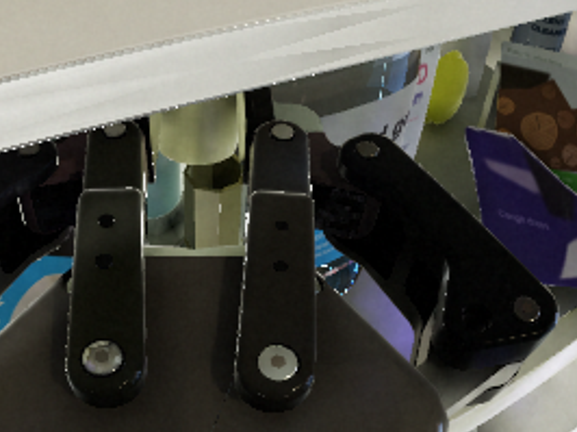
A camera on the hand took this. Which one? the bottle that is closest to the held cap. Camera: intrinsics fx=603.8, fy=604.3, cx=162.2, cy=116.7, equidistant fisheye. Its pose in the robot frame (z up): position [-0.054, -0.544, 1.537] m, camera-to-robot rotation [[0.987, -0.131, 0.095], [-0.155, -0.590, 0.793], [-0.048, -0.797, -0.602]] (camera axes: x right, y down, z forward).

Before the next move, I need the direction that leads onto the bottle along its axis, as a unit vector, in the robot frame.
[0.00, 0.00, -1.00]

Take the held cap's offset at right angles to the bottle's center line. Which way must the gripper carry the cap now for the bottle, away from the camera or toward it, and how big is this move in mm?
Toward the camera, 1.9 mm.

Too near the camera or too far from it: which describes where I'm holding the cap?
Too far from it.

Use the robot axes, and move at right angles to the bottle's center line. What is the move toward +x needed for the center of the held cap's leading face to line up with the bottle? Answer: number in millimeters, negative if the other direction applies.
5.1
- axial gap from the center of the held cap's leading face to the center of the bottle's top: 8.2 mm
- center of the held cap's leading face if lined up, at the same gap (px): (215, 150)

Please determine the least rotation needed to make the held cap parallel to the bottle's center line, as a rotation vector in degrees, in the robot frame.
[11, -4, 0]

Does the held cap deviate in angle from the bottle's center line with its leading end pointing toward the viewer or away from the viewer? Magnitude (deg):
toward, 12°
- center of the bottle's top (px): (215, 170)
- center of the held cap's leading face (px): (197, 146)
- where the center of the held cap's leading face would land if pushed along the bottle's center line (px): (197, 166)

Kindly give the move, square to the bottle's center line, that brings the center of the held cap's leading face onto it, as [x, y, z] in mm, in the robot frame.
[5.1, -3.1, 0.0]
